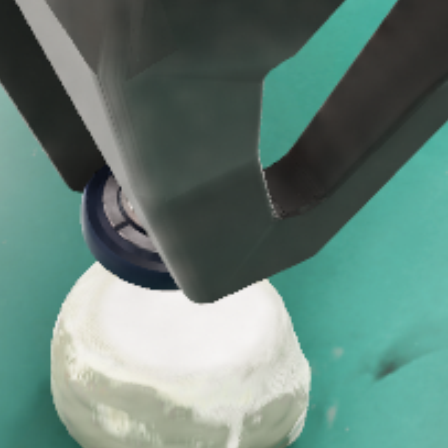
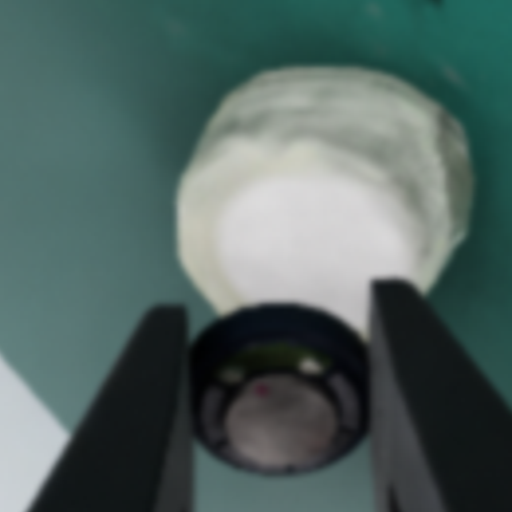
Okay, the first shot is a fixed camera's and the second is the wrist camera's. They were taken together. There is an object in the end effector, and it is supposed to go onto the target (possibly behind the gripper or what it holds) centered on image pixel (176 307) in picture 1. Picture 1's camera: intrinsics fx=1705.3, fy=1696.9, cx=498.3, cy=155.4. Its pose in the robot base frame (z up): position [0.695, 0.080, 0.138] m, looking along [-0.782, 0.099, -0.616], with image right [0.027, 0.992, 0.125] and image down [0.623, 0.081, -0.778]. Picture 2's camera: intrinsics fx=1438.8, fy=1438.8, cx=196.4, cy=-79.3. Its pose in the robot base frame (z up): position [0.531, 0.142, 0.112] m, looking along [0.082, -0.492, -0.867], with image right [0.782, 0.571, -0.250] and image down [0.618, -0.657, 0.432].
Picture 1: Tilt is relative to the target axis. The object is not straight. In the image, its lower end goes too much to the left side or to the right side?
left

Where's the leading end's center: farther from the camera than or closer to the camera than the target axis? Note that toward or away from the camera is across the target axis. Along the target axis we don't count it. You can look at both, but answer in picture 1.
Closer

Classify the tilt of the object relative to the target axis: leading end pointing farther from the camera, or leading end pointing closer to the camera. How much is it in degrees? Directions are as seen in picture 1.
Farther, 12 degrees

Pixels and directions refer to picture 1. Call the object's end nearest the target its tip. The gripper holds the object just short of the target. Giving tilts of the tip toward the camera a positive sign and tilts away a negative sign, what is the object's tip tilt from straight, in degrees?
-12°
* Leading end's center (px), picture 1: (164, 225)
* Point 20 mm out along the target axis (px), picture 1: (178, 156)
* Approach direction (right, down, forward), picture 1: [-0.13, 0.78, 0.62]
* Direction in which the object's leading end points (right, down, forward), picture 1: [-0.27, 0.63, 0.73]
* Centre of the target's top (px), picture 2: (302, 262)
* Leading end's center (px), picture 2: (278, 378)
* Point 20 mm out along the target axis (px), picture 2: (253, 430)
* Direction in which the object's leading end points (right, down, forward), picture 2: [0.02, -0.44, 0.90]
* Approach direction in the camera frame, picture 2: [0.25, -0.43, 0.87]
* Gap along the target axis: 12.4 mm
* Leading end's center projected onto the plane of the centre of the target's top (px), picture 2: (306, 279)
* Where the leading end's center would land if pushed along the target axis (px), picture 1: (163, 316)
